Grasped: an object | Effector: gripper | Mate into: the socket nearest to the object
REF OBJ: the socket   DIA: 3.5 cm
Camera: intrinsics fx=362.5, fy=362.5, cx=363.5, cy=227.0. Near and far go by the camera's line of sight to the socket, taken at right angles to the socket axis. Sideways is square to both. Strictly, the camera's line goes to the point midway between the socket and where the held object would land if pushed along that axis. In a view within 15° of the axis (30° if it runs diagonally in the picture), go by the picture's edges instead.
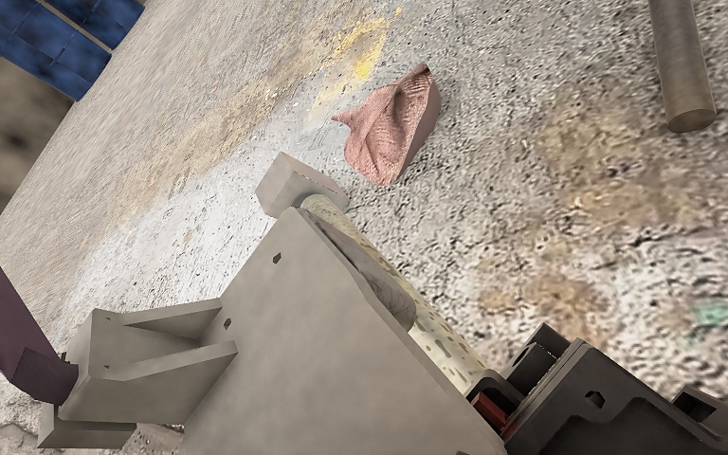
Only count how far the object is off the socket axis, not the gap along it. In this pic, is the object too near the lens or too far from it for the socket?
Too near
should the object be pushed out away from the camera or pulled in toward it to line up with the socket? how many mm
pushed out away from the camera, 4.7 mm
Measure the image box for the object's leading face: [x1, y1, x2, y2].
[299, 194, 332, 226]
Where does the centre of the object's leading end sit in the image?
[316, 210]
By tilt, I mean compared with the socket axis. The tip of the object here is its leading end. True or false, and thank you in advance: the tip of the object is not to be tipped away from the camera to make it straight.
True
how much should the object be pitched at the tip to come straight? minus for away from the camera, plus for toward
+13°
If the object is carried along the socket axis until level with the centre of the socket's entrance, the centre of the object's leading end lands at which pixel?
[310, 201]
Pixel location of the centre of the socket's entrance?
[307, 207]
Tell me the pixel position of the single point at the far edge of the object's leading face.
[324, 223]
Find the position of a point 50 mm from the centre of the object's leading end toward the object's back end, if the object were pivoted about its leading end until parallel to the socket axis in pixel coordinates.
[335, 239]
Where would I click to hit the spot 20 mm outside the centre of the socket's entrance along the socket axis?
[313, 217]
